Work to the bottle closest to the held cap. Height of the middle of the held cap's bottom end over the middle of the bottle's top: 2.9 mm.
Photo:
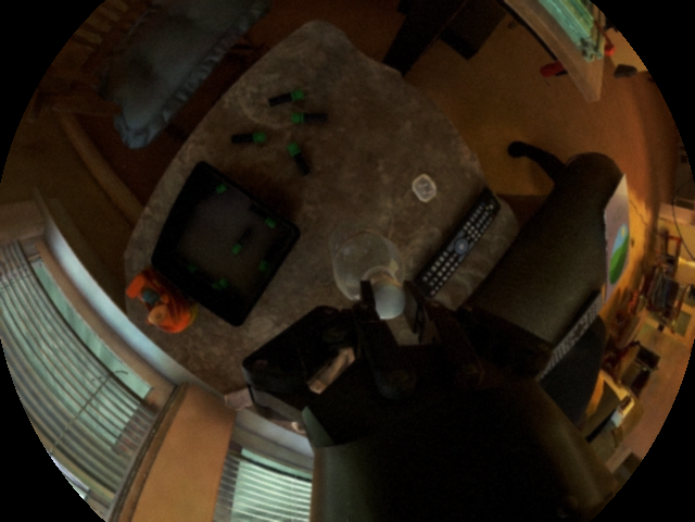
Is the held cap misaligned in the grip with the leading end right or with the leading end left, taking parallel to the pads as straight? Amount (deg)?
0°
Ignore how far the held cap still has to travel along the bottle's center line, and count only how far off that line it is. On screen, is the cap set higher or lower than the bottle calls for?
lower
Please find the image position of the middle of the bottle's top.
(383, 290)
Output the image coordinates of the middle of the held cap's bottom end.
(385, 296)
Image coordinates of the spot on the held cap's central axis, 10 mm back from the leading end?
(387, 301)
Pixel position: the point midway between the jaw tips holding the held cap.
(385, 293)
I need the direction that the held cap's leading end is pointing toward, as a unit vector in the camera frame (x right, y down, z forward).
[-0.01, -0.22, 0.98]
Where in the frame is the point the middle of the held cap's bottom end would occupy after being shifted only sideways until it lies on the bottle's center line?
(384, 292)
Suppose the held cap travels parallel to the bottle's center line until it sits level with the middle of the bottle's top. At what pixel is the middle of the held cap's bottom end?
(384, 294)
